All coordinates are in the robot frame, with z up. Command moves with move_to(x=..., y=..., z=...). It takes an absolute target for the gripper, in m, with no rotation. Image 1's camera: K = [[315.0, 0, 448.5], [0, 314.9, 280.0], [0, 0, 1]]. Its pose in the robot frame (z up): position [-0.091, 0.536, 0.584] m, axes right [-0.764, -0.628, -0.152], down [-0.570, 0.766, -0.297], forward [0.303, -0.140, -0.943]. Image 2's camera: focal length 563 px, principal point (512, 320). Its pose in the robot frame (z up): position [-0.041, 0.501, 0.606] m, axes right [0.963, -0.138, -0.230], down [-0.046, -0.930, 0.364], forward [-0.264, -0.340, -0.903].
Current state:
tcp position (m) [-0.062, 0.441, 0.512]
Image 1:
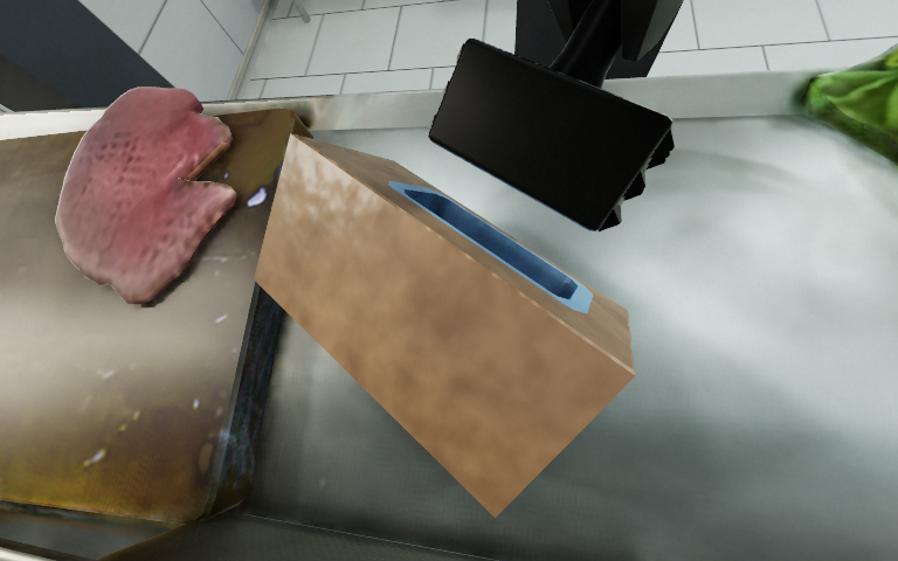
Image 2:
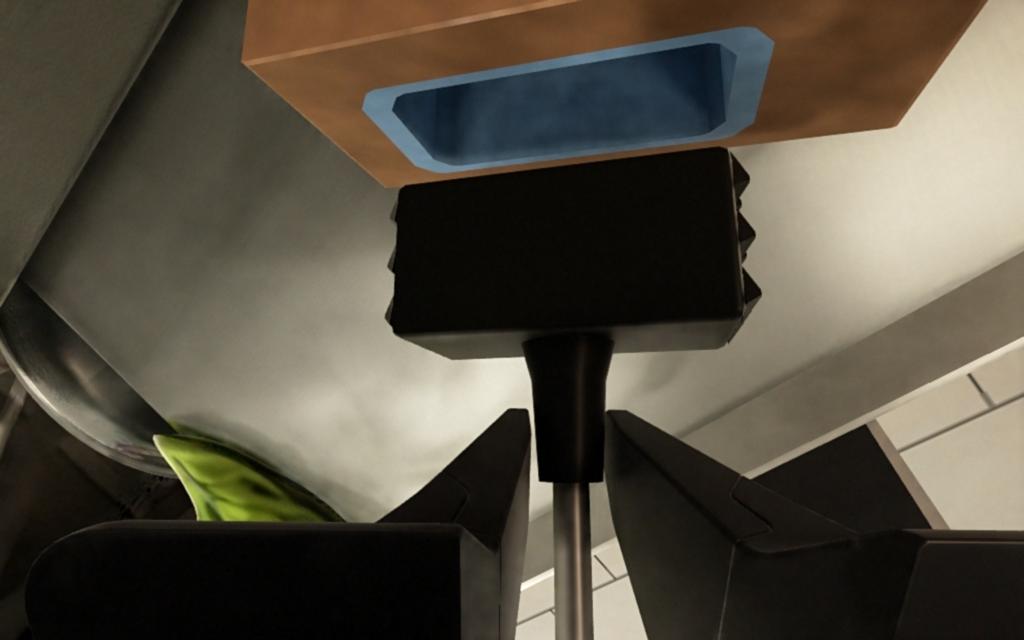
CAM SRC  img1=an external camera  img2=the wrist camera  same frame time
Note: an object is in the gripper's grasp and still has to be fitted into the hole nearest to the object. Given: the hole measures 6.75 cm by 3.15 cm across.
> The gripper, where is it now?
[-0.062, 0.441, 0.512]

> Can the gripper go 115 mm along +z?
move_to(x=-0.062, y=0.441, z=0.627)
